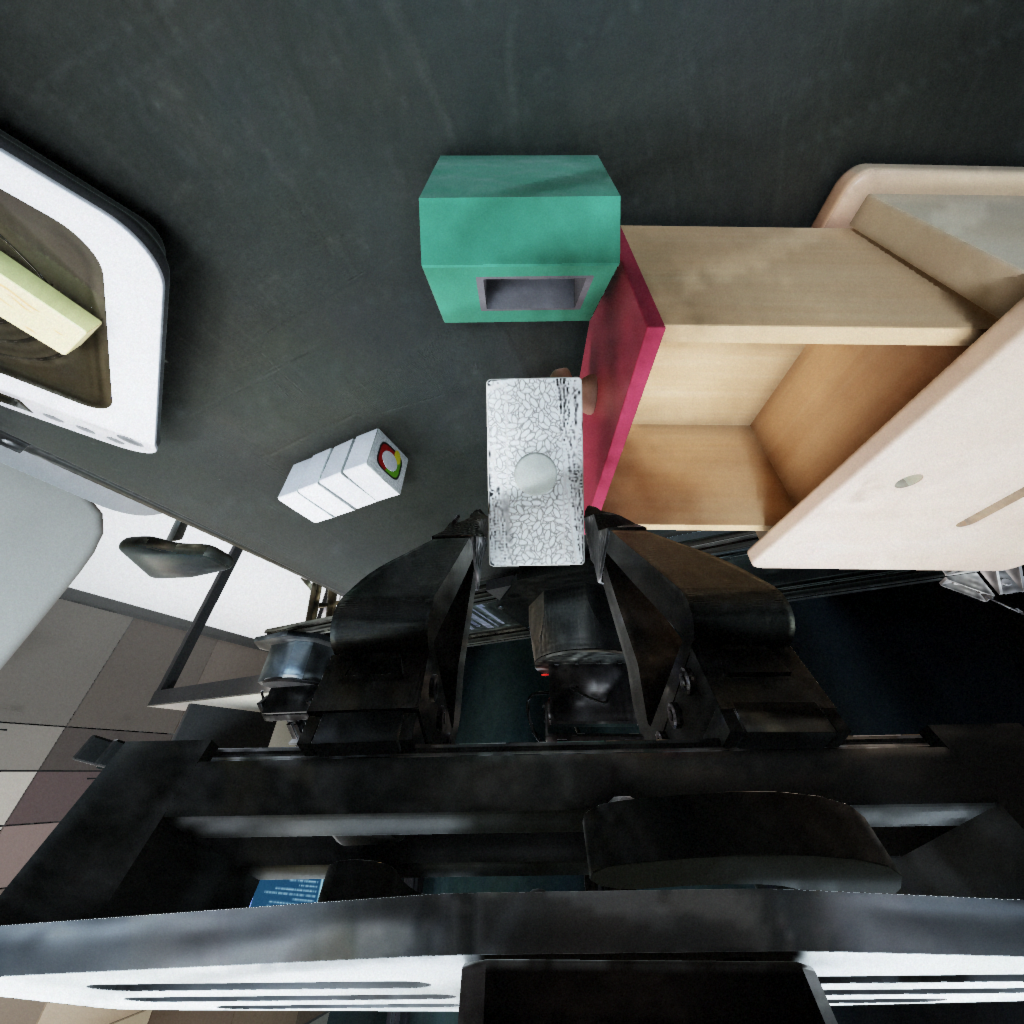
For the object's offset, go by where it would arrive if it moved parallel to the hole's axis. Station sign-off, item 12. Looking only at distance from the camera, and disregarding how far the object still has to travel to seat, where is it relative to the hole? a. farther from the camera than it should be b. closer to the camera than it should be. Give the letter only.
a
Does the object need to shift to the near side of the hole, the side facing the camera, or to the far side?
near
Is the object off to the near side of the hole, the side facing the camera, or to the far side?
far
